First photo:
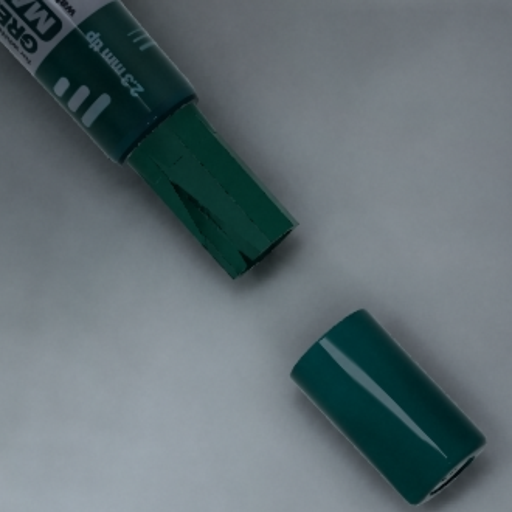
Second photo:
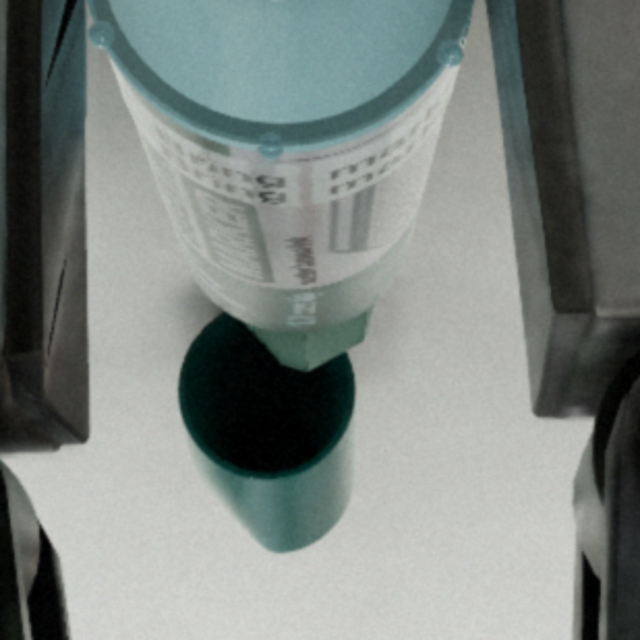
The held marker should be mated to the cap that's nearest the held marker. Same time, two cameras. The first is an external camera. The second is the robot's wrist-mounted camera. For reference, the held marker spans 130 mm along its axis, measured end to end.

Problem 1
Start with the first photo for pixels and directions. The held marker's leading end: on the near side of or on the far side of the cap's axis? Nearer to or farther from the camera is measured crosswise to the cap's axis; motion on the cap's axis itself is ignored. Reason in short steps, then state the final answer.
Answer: The first photo: leading end at (266, 252), cap at (328, 343)
The second photo: leading end at (298, 287), cap at (267, 388)
Let g be the gap along the axis, d the offset away from the first photo's camera, and s the offset to the right in the first photo
s ≈ 3.0 mm
In the first photo it looks 19.3 mm out along the axis: 0.98 g - 0.18 d = 19.3
In the second photo it looks 8.9 mm out along the axis: 0.3 g + 0.93 d - 0.2 s = 8.9
Solving: g = 20.4 mm, d = 3.6 mm
Final answer: Far side
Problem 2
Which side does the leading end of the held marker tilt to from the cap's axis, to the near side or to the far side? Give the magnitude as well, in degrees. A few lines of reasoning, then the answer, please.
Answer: Leading end at (266, 252)
50 mm back along its center line: (81, 44)
If it were straight, that would be at (83, 56)
The difference has a component of 13.1 px to the near side
At about 1.78 px/mm, that's 13.1 / 1.78 = 7.4 mm
Its back end leans asin(7.4 / 50) = 9° that way, so its leading end points to the far side
Final answer: Far side, 9 degrees
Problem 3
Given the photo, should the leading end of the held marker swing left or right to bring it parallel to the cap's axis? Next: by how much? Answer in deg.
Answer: Right, 1 degree
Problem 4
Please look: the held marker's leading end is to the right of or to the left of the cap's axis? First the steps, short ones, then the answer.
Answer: Leading end at (266, 252), cap at (328, 343)
Gap along the axis ≈ 20.3 mm
Pushed straight in, it lands at (343, 334)
Its miss has a component of 17.0 px right
Scale that way ≈ 5.74 px/mm
Offset = 17.0 / 5.74 = 3.0 mm
Final answer: Right
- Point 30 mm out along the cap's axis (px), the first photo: (214, 221)
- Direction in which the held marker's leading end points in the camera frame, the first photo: [0.65, 0.75, -0.10]
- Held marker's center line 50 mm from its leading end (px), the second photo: (291, 156)
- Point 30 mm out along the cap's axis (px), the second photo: (258, 284)
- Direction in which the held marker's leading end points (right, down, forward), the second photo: [0.04, 0.39, 0.92]
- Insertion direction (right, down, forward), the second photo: [0.04, 0.53, 0.85]
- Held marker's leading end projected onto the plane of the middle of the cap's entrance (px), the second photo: (301, 356)
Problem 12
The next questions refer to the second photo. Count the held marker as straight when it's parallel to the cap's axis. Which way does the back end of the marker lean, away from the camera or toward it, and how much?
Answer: Toward the camera, 9 degrees.
